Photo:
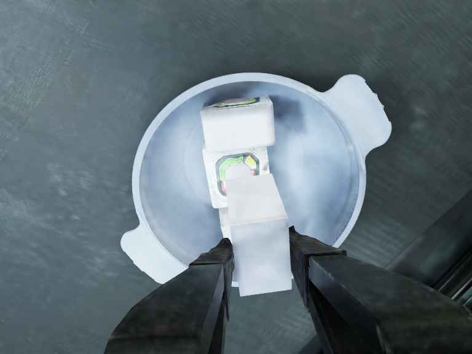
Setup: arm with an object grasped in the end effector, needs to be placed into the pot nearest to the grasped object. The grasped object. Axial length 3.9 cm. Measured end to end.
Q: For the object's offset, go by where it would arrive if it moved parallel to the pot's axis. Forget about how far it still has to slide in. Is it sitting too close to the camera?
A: No
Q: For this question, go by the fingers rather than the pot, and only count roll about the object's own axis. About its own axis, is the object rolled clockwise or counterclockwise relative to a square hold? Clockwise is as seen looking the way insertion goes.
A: Counterclockwise
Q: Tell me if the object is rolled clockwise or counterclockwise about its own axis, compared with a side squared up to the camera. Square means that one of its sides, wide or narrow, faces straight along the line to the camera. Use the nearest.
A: Clockwise
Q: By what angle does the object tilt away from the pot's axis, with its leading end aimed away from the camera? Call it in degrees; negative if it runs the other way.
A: -7
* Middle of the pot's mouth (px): [250, 192]
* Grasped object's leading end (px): [251, 208]
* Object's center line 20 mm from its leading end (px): [256, 232]
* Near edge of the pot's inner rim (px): [227, 82]
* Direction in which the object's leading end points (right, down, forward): [-0.07, -0.46, 0.89]
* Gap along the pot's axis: 11.6 mm
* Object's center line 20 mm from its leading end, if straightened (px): [255, 227]
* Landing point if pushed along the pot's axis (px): [249, 198]
